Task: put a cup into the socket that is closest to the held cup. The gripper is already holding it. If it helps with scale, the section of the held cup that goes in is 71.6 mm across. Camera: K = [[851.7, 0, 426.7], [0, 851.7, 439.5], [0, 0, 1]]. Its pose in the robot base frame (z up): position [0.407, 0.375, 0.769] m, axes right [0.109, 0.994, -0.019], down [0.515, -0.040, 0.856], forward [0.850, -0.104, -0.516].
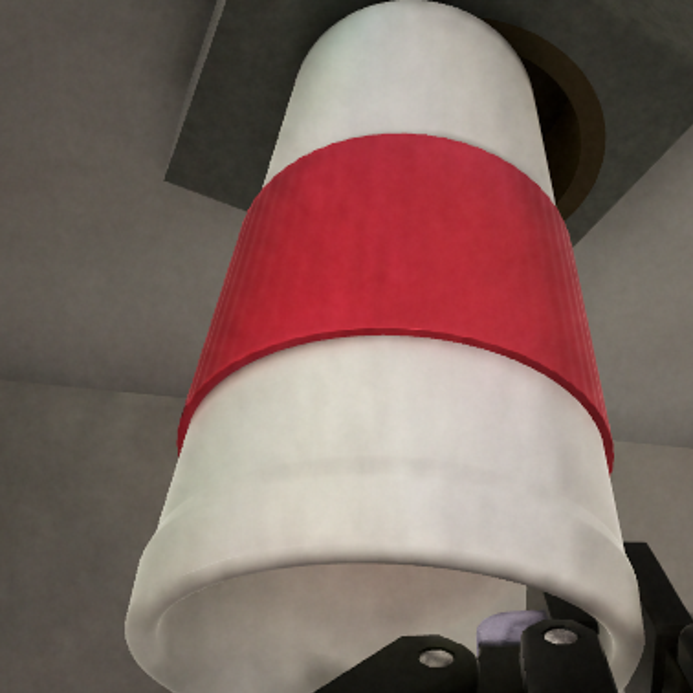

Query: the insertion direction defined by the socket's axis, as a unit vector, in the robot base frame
[0.00, 0.00, -1.00]

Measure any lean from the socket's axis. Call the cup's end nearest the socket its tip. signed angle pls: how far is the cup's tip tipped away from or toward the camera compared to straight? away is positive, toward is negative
+4°

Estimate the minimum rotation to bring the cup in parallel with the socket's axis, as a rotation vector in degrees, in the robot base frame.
[0, 4, 0]

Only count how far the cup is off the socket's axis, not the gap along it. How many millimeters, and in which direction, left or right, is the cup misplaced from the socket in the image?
12 mm, left

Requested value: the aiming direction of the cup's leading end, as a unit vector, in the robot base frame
[0.07, -0.01, -1.00]

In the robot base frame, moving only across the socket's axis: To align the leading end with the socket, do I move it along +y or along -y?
+y

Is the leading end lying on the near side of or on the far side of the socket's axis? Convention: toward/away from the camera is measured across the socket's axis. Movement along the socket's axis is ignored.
near side

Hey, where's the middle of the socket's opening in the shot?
(453,156)

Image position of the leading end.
(413,118)

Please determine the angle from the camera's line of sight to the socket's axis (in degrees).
41 deg

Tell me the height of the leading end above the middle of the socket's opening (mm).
4 mm
